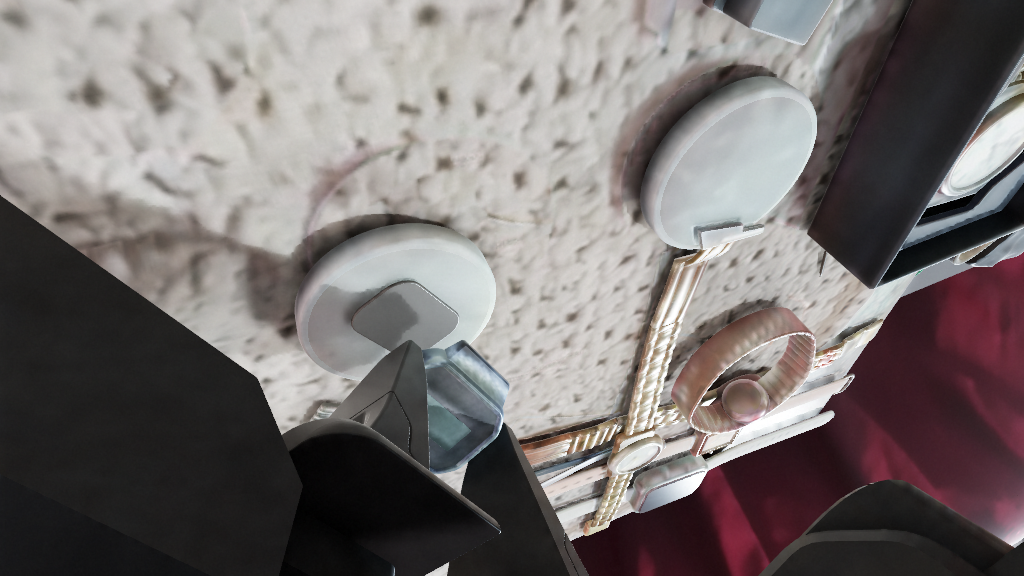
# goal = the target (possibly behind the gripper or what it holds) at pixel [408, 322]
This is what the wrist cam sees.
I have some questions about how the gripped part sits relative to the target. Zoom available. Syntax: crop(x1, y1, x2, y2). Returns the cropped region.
crop(240, 200, 550, 510)
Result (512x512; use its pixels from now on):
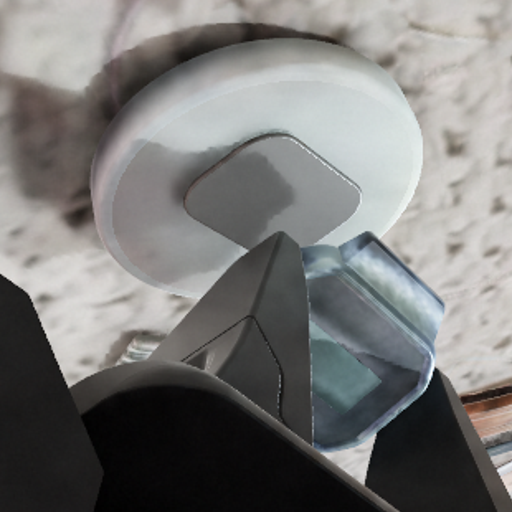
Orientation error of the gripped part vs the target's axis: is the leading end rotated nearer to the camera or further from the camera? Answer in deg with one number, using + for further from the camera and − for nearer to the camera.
22
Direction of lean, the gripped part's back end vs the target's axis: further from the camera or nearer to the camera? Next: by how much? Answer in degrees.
Nearer, 22 degrees
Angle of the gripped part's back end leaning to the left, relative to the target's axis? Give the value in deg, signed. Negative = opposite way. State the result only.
2
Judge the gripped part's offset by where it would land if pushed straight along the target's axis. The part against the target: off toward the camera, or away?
away
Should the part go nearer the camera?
Yes
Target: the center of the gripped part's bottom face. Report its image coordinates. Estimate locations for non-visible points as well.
[320, 338]
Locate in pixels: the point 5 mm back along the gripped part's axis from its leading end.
[325, 356]
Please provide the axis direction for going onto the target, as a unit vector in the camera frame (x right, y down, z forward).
[-0.36, -0.68, 0.64]
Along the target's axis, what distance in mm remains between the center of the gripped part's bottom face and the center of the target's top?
20.9 mm
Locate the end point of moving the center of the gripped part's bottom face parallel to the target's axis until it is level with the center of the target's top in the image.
[289, 244]
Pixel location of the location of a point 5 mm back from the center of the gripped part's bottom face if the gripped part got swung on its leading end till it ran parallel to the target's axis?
[329, 363]
